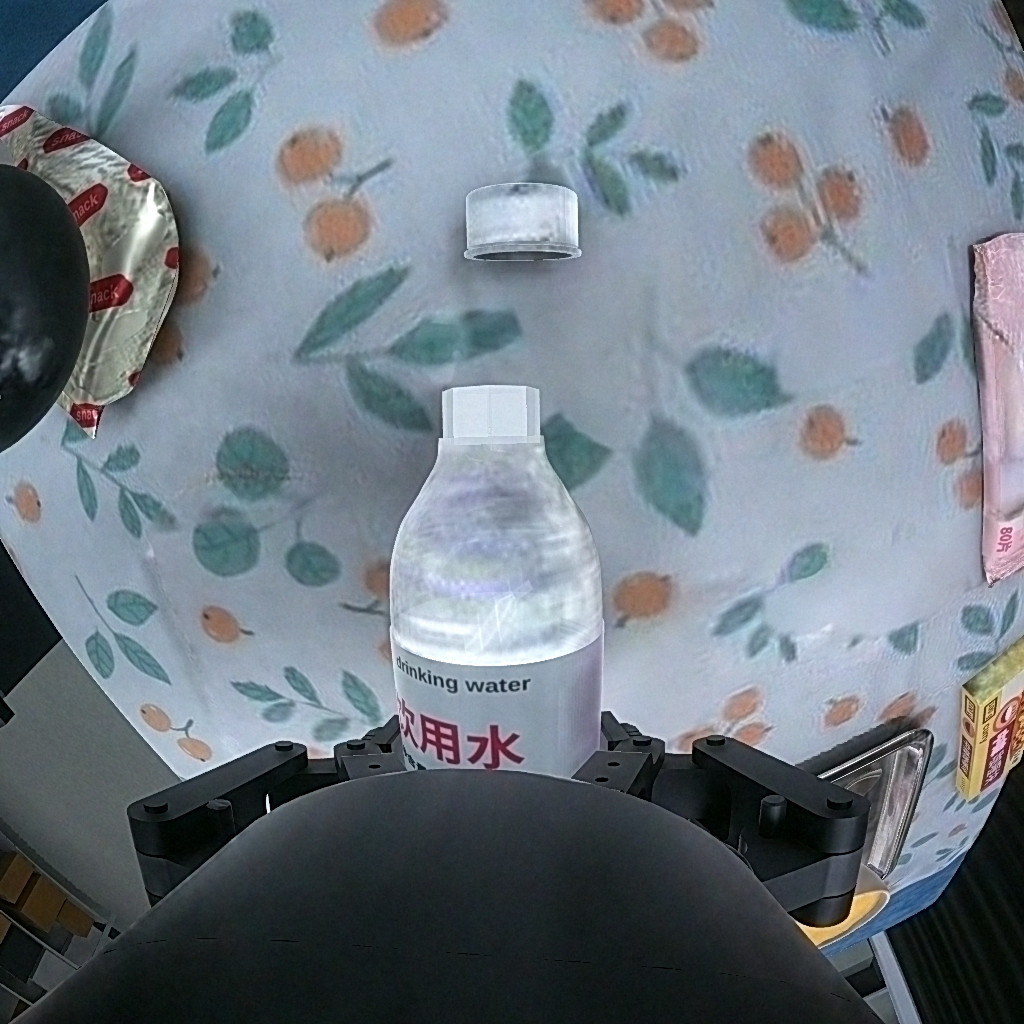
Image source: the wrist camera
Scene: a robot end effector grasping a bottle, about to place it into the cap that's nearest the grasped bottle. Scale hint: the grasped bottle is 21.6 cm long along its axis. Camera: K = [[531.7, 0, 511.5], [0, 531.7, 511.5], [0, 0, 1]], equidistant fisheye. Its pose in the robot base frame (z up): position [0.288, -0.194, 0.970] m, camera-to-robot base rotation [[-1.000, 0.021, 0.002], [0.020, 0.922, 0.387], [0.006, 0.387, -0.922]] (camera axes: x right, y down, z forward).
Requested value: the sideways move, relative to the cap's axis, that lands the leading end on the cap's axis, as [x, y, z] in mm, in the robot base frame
[-9.4, 0.1, -9.6]

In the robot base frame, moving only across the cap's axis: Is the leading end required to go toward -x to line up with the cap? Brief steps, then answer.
Move to the right ≈ 9.4 mm, along [-1.00, 0.00, 0.00]
Move away from the viewer ≈ 9.6 mm, along [0.00, 0.01, -1.00]
x: 9.4 × -1.0 + 9.6 × 0.0 = -9.4 mm
So: yes

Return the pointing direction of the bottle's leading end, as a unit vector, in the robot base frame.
[0.00, -0.97, -0.26]

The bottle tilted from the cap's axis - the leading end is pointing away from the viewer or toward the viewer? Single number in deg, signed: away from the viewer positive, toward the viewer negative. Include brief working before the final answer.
If it were straight, the bottle would be seen about 99° from end-on
It's seen about 85° from end-on
Its tail end leans 99 - 85 = 14° toward the viewer, so its leading end points away from the viewer
So: 14

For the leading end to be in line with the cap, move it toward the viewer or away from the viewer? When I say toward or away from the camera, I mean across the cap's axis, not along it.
away
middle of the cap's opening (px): [522, 255]
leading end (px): [490, 389]
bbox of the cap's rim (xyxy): [474, 251, 572, 260]
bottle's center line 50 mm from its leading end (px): [495, 576]
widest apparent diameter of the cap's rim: 98 px
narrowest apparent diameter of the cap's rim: 9 px
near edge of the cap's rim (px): [524, 251]
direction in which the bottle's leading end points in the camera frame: [-0.02, -0.99, -0.14]
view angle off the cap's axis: 85°
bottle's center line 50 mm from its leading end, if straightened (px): [496, 560]
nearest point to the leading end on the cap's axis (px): [525, 383]
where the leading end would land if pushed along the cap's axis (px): [486, 253]
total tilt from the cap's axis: 14°
